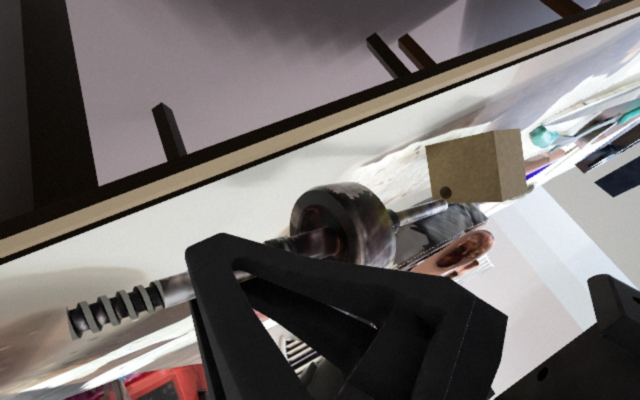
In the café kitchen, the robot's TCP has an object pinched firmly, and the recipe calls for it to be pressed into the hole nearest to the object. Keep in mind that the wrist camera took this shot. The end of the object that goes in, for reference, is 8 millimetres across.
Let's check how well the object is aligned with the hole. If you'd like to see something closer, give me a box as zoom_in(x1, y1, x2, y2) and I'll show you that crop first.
zoom_in(400, 170, 500, 270)
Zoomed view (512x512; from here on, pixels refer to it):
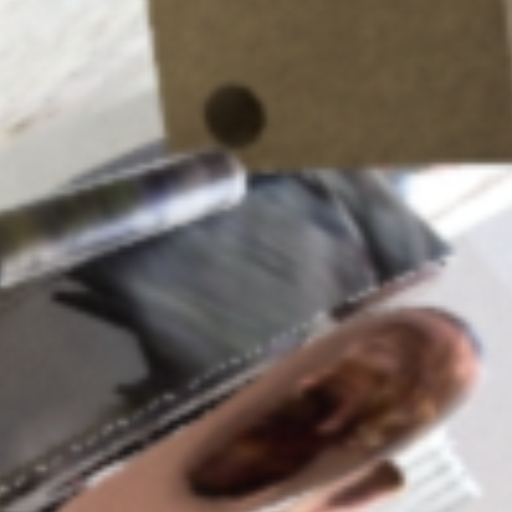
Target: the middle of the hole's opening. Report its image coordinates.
(234, 116)
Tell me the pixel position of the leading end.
(218, 177)
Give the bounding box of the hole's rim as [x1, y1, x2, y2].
[204, 83, 265, 148]
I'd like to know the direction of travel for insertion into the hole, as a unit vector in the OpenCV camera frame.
[0.81, -0.17, 0.56]
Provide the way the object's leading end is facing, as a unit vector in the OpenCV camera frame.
[0.76, -0.15, 0.63]
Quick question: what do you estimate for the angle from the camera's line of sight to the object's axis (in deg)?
29 degrees
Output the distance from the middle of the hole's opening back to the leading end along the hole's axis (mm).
14.8 mm
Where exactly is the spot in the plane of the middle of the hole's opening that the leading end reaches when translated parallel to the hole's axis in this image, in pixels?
(283, 156)
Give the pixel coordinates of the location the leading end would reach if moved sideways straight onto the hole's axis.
(168, 134)
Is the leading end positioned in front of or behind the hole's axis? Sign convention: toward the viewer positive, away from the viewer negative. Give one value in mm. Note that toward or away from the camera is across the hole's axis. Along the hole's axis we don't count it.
4.7
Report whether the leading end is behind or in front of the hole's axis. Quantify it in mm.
in front, 4.7 mm
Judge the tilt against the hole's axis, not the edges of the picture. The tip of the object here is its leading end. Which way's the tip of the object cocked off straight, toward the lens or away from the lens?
Away
